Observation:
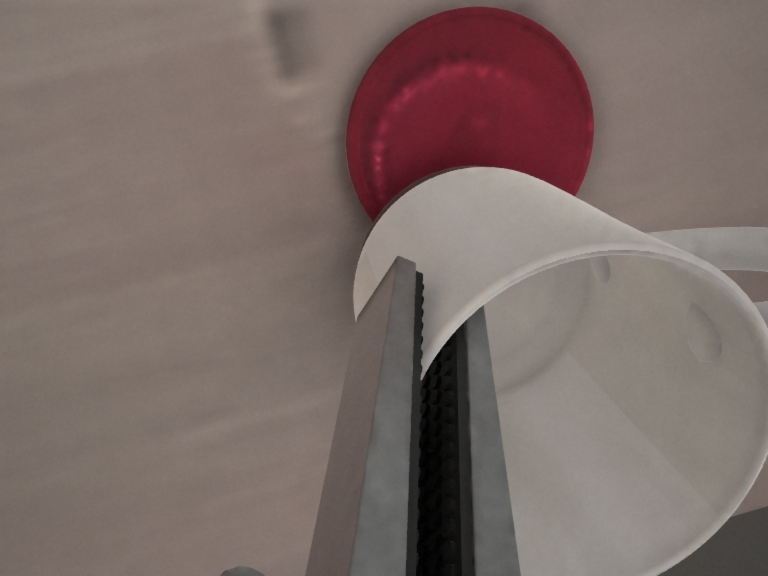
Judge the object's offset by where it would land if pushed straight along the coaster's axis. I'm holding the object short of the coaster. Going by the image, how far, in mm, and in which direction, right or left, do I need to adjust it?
5 mm, right

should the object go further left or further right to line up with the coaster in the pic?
further right

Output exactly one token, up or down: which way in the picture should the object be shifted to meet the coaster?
up

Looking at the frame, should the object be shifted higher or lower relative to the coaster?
Higher
